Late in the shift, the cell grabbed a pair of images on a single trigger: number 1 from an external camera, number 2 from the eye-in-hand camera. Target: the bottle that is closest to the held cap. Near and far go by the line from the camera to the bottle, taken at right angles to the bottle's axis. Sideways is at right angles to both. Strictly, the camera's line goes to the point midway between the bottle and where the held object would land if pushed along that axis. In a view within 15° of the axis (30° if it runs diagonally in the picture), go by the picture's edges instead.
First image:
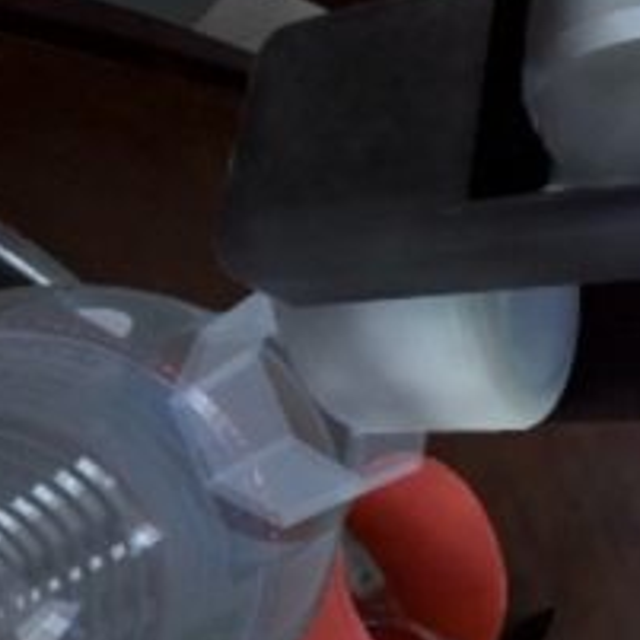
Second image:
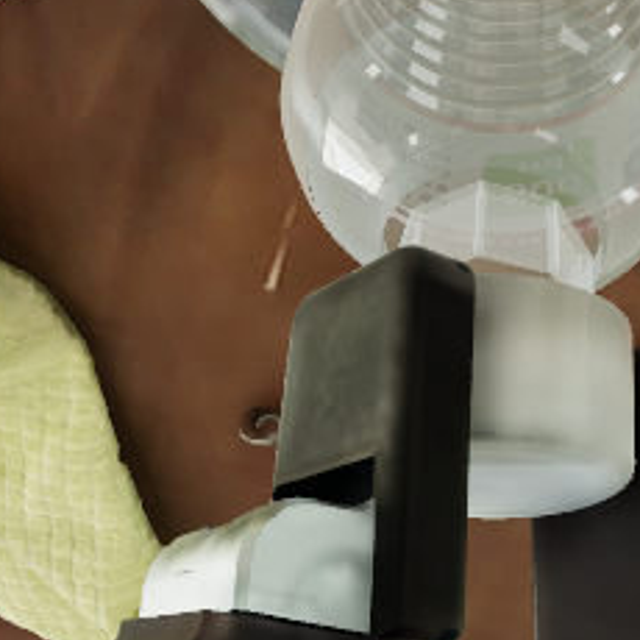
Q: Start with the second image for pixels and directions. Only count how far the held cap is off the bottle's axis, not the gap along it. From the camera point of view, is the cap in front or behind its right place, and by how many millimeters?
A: In front, 7.6 mm

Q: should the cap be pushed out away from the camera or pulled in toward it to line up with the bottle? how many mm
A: pushed out away from the camera, 7.6 mm

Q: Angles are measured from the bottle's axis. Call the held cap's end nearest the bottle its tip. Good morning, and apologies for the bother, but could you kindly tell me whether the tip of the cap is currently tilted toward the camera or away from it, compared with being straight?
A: Toward

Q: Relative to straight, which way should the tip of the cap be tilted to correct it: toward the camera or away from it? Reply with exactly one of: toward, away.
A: away

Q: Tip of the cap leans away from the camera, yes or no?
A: No
